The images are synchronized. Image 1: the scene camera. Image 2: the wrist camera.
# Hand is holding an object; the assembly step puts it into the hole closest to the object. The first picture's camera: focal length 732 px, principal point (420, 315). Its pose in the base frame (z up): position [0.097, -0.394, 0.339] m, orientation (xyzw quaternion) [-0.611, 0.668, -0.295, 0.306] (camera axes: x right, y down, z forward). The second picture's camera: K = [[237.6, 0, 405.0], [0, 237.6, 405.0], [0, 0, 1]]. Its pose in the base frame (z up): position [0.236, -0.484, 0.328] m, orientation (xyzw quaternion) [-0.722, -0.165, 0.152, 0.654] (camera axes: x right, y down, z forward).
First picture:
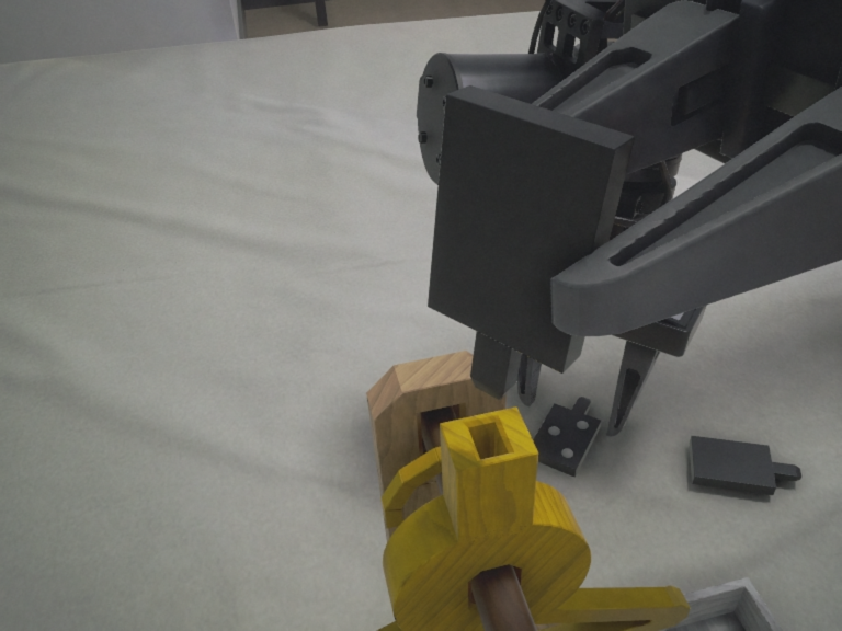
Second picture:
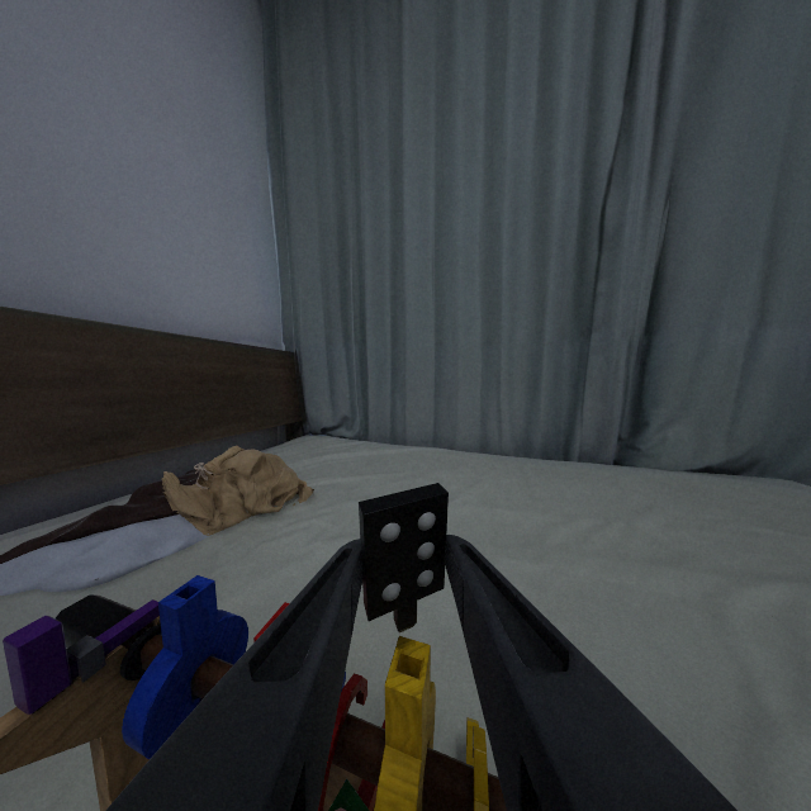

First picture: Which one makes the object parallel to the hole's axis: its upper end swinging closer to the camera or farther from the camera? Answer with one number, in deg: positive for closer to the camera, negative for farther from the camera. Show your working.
If it were straight, the object would be seen about 44° from end-on
It's seen about 49° from end-on
Its upper end leans 49 - 44 = 5° farther from the camera, so its bottom points closer to the camera
So: 5
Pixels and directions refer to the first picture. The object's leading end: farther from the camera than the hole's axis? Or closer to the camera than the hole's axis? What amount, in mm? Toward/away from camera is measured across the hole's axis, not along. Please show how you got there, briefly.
The first picture: bottom at (491, 390), hole at (487, 437)
The second picture: bottom at (405, 626), hole at (409, 663)
Let g be the gap along the axis, d the offset away from the first picture's camera, and s the offset to the right in the first picture
s ≈ 0.5 mm
In the first picture it looks 9.2 mm out along the axis: 0.65 g + 0.76 d = 9.2
In the second picture it looks 9.8 mm out along the axis: 0.6 g - 0.44 d - 0.66 s = 9.8
Solving: g = 15.8 mm, d = -1.4 mm
So: 1.4 mm closer
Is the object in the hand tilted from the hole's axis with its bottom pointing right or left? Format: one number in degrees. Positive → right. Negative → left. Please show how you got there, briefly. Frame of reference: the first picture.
Bottom at (491, 390)
50 mm back along its center line: (529, 156)
If it were straight, that would be at (495, 165)
The difference has a component of 34.7 px right
At about 6.38 px/mm, that's 34.7 / 6.38 = 5.4 mm
Its upper end leans asin(5.4 / 50) = 6° that way, so its bottom points left
So: -6
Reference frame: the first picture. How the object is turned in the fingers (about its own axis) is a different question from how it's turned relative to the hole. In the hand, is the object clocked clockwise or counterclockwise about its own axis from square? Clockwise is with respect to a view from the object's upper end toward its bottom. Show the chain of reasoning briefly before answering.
Across its bottom, its midline runs from (476, 382) to (506, 398)
Square in the fingers, that would run from (481, 380) to (501, 401)
So it's rolled about 21° counterclockwise
So: counterclockwise
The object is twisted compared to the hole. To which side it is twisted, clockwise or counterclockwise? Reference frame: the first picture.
Counterclockwise
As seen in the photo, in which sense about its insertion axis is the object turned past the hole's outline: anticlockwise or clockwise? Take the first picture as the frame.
anticlockwise
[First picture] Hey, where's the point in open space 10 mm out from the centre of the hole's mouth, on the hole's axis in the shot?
(488, 405)
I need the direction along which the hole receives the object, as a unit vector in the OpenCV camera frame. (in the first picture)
[0.05, 0.77, 0.64]
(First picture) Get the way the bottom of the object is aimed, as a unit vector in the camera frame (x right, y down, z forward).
[-0.07, 0.81, 0.58]
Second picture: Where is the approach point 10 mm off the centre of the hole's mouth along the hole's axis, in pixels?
(409, 640)
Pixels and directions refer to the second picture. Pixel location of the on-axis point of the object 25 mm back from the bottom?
(405, 574)
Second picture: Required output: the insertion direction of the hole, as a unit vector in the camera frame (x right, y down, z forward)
[0.00, 1.00, 0.10]
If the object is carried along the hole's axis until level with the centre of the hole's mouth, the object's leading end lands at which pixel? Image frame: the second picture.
(405, 662)
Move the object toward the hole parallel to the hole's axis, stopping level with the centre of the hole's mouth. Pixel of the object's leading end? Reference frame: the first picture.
(490, 442)
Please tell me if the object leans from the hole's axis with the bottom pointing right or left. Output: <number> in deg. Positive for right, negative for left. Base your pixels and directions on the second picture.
0
